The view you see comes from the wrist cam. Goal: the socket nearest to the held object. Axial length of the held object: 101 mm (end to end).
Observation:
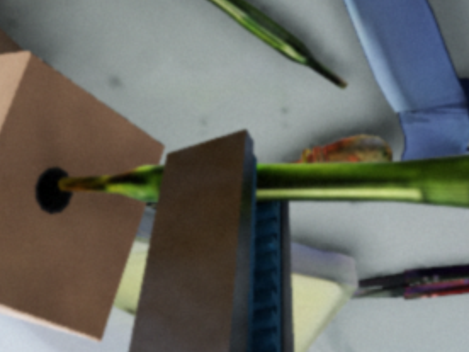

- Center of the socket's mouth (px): [54, 190]
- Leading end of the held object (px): [63, 184]
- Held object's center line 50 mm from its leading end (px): [247, 182]
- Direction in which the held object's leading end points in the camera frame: [-0.81, 0.02, 0.58]
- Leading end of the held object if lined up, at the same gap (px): [61, 191]
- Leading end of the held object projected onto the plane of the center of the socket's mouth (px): [55, 183]
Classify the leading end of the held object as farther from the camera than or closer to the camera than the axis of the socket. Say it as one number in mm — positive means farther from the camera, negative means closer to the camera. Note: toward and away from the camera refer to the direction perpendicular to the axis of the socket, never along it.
0
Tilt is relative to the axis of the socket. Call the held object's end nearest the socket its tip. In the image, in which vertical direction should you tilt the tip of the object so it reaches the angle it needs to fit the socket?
Up
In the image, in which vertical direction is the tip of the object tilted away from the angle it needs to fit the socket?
Down
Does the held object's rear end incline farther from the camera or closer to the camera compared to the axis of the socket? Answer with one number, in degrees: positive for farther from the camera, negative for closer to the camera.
6
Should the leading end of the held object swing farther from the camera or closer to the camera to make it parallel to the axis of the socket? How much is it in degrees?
Farther, 6 degrees
